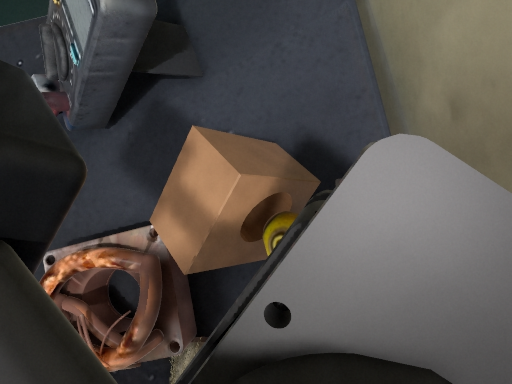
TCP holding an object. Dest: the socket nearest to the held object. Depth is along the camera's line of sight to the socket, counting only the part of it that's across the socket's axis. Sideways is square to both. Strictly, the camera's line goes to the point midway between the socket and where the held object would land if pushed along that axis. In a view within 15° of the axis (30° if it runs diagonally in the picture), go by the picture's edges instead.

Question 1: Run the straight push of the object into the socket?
Not yet. Swing the object's tail end 4 degrees to the left and 7 degrees nearer to the camera, pivoting on its leading end. Move the object 2.0 mm nearer to the camera. Then push it straight in.
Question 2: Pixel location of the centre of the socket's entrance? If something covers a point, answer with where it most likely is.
(267, 218)
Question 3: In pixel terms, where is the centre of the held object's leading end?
(272, 221)
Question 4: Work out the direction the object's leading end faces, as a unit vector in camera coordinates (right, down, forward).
[-0.67, -0.60, 0.43]
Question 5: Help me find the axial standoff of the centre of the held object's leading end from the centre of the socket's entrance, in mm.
2.4 mm
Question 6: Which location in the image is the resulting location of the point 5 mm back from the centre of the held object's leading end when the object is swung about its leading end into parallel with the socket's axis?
(278, 228)
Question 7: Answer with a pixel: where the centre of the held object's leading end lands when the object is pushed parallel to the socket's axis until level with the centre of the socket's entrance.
(269, 218)
